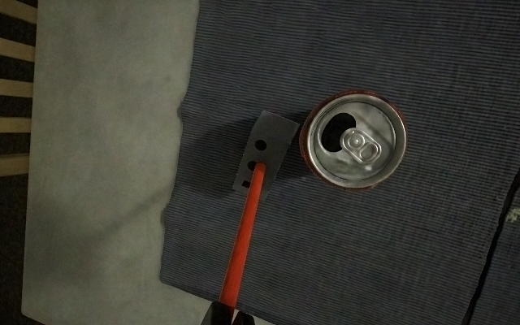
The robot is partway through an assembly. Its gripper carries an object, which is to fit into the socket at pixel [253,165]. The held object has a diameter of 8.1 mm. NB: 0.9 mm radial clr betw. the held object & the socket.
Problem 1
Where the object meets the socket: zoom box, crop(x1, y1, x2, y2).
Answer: crop(210, 110, 310, 210)
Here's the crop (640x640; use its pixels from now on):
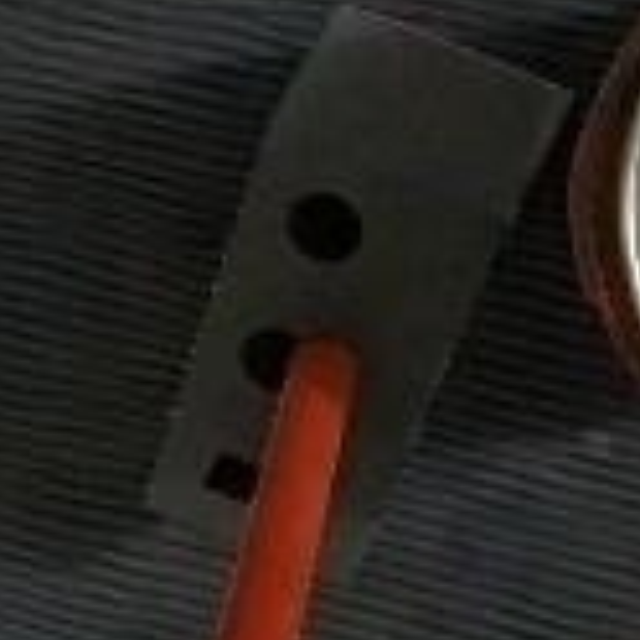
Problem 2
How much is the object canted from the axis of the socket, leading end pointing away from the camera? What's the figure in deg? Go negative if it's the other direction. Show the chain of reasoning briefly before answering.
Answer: Leading end at [325, 358]
30 mm back along its center line: [287, 515]
If it were straight, that would be at [265, 503]
The difference has a component of 3.0 px away from the camera
At about 6.9 px/mm, that's 3.0 / 6.9 = 0.4 mm
Its rear end leans asin(0.4 / 30) = 1° that way, so its leading end points toward the camera
=> -1
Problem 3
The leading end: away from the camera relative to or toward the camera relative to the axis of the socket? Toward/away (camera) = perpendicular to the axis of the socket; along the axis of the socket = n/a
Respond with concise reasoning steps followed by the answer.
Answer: Leading end at [325, 358], socket at [275, 359]
Gap along the axis ≈ 7.9 mm
Pushed straight in, it lands at [338, 325]
Its miss has a component of 57.2 px toward the camera
Scale that way ≈ 6.28 px/mm
Offset = 57.2 / 6.28 = 9.1 mm
=> Toward
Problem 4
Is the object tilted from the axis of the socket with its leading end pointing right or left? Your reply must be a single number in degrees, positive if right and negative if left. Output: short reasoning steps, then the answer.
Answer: Leading end at [325, 358]
30 mm back along its center line: [287, 515]
If it were straight, that would be at [265, 503]
The difference has a component of 24.6 px right
At about 9.0 px/mm, that's 24.6 / 9.0 = 2.7 mm
Its rear end leans asin(2.7 / 30) = 5° that way, so its leading end points left
=> -5
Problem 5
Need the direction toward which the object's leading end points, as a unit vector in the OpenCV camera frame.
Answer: [0.14, -0.57, 0.81]
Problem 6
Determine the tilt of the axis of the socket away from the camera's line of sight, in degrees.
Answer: 36
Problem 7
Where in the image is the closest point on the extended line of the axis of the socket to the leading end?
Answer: [260, 392]
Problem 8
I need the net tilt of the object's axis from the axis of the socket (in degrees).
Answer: 5
